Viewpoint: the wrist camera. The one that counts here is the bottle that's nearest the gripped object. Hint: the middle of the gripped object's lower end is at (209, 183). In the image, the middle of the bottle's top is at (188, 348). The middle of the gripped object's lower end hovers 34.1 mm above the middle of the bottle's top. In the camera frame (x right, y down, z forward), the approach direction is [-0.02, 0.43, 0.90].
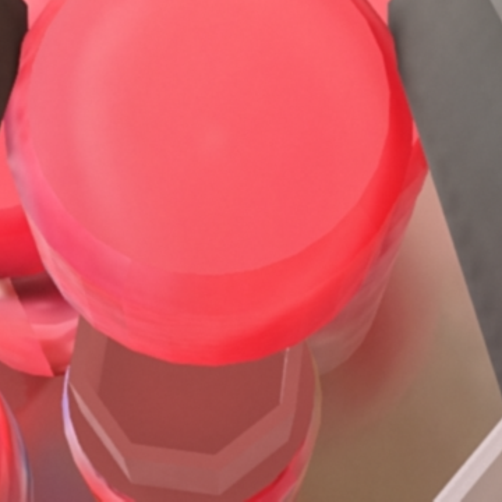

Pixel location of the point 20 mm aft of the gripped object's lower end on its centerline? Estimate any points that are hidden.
(209, 93)
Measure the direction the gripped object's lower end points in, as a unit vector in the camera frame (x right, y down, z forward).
[-0.02, 0.43, 0.90]
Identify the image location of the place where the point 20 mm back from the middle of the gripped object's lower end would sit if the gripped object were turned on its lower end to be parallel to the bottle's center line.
(208, 94)
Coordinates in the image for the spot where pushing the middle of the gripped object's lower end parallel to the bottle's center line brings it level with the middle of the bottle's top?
(211, 289)
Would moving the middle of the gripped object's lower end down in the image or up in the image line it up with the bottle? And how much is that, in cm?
down, 0.58 cm
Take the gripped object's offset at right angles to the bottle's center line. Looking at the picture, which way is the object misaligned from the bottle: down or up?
Up
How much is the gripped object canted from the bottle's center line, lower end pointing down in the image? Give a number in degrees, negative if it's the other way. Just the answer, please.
0
